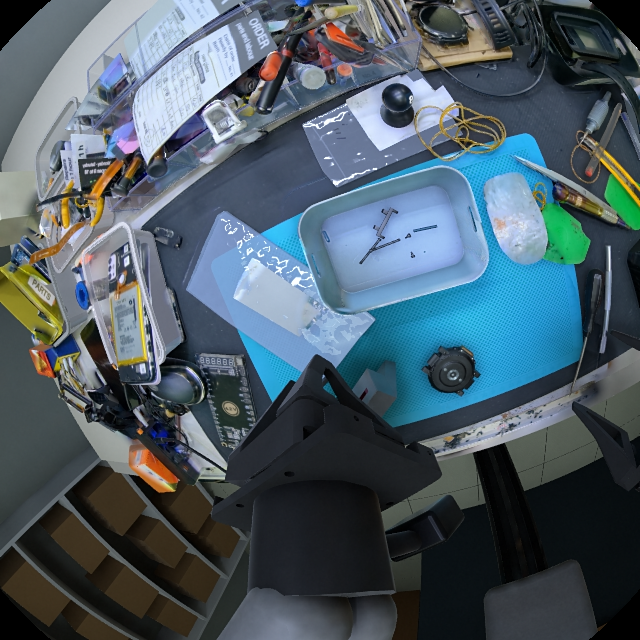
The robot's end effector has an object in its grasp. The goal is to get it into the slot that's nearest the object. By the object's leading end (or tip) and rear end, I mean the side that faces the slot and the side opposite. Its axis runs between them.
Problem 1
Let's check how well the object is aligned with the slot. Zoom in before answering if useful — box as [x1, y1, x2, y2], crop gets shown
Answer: [290, 350, 410, 470]
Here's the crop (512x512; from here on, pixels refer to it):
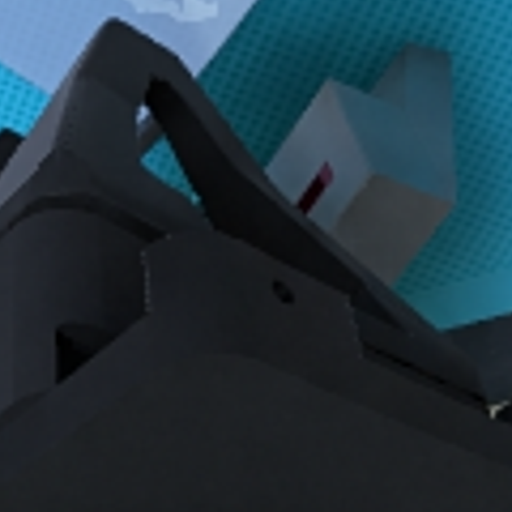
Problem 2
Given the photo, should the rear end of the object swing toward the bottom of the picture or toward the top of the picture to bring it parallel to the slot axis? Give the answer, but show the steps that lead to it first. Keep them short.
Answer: Leading end at (166, 167)
10 mm back along its center line: (118, 137)
If it were straight, that would be at (113, 147)
The difference has a component of 11.0 px toward the top of the picture
At about 6.07 px/mm, that's 11.0 / 6.07 = 1.8 mm
Its rear end leans asin(1.8 / 10) = 10° that way, so its leading end points toward the bottom of the picture
=> down
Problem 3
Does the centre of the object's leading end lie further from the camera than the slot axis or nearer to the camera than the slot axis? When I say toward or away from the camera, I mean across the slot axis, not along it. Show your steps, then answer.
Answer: Leading end at (166, 167), slot at (282, 234)
Gap along the axis ≈ 33.3 mm
Pushed straight in, it lands at (329, 229)
Its miss has a component of 41.2 px nearer to the camera
Scale that way ≈ 2.65 px/mm
Offset = 41.2 / 2.65 = 15.5 mm
=> nearer
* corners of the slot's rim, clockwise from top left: (319, 172), (325, 187), (247, 293), (242, 277)
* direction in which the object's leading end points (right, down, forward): [0.79, 0.57, 0.20]
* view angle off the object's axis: 69°
